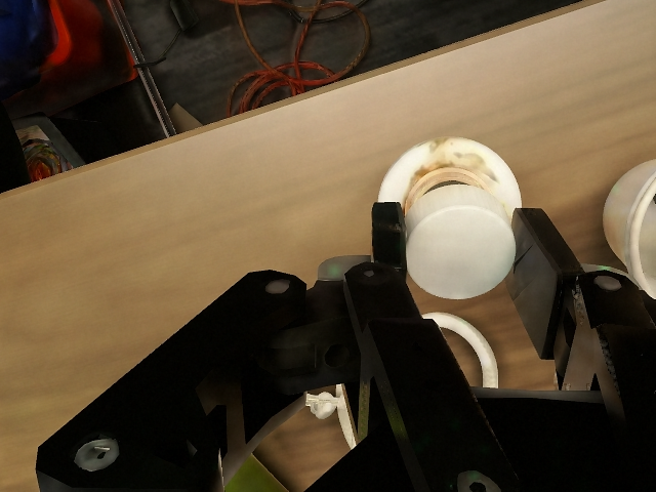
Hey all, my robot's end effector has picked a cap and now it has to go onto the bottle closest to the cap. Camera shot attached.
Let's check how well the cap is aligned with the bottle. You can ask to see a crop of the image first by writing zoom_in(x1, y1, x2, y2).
zoom_in(360, 140, 530, 310)
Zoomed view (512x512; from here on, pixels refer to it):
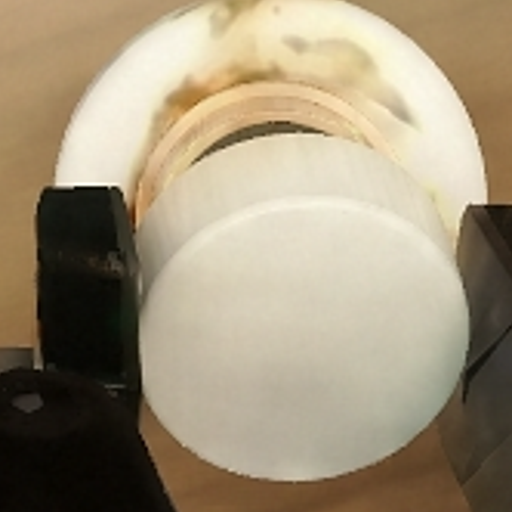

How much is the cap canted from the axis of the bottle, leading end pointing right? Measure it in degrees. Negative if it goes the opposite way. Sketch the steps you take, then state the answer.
Leading end at (285, 278)
10 mm back along its center line: (299, 340)
If it were straight, that would be at (290, 294)
The difference has a component of 11.1 px right
At about 12.78 px/mm, that's 11.1 / 12.78 = 0.9 mm
Its tail end leans asin(0.9 / 10) = 5° that way, so its leading end points left
Answer: -5

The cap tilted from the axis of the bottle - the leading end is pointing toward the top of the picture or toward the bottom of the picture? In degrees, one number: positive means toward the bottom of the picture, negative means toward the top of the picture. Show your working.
Leading end at (285, 278)
10 mm back along its center line: (299, 340)
If it were straight, that would be at (290, 294)
The difference has a component of 46.5 px toward the bottom of the picture
At about 12.5 px/mm, that's 46.5 / 12.5 = 3.7 mm
Its tail end leans asin(3.7 / 10) = 22° that way, so its leading end points toward the top of the picture
Answer: -22

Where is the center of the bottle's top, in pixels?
(276, 231)

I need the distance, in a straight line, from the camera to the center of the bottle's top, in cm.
17.9 cm

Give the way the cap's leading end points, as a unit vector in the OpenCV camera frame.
[0.05, -0.51, 0.86]

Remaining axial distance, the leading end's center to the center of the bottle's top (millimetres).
Unclear from nearly end-on: about 0 to 13 mm. A side view would help.

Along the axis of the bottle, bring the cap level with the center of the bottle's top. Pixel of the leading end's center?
(281, 265)
